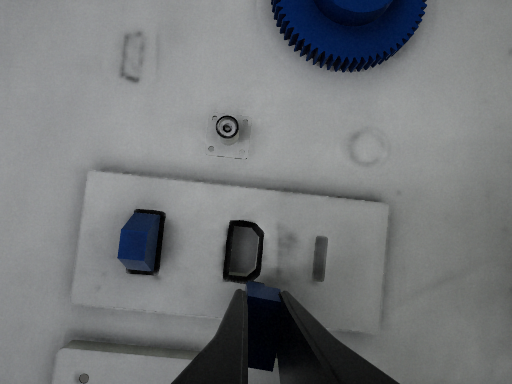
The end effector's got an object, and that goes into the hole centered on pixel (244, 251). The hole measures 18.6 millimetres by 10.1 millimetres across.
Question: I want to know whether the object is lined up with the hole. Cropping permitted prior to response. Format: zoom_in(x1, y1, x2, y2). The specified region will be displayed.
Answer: zoom_in(120, 134, 370, 384)
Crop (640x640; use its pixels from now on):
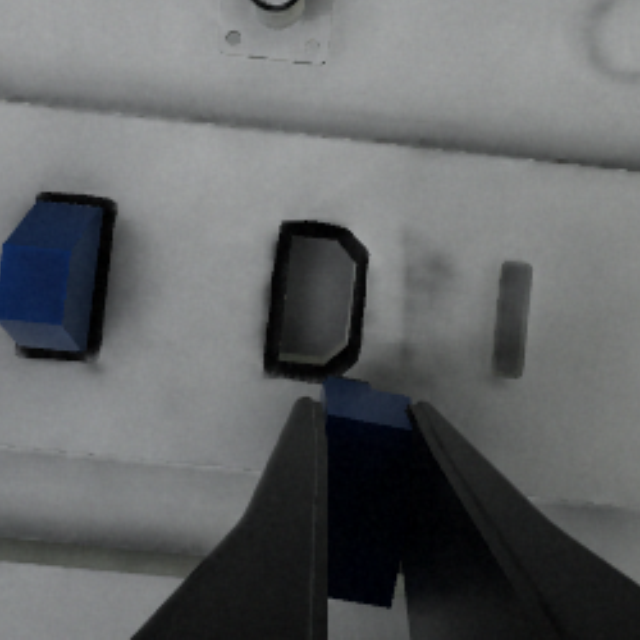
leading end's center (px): x=345, y=440
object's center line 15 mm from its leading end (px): x=353, y=480
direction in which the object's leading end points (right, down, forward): [-0.07, -0.02, 1.00]
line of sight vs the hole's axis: 6 degrees
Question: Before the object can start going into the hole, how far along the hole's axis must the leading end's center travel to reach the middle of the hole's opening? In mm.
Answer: Can't tell exactly from nearly end-on: probably 0 to 12 mm. A look from the side would help.
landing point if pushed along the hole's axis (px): x=344, y=431
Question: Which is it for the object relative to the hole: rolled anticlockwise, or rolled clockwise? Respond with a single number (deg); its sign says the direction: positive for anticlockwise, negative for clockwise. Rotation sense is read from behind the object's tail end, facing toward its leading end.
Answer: -5
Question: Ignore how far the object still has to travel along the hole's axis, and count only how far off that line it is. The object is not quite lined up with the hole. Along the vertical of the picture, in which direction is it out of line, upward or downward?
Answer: Downward
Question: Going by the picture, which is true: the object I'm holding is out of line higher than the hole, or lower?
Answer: lower
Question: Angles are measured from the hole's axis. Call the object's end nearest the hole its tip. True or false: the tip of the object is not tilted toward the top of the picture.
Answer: False
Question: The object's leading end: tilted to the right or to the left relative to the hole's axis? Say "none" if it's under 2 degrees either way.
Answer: none
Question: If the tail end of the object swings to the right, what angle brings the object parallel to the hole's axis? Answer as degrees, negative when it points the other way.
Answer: -1
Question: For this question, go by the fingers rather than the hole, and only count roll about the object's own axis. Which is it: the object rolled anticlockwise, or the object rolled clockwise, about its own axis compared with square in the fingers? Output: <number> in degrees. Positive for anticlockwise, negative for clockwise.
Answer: -8
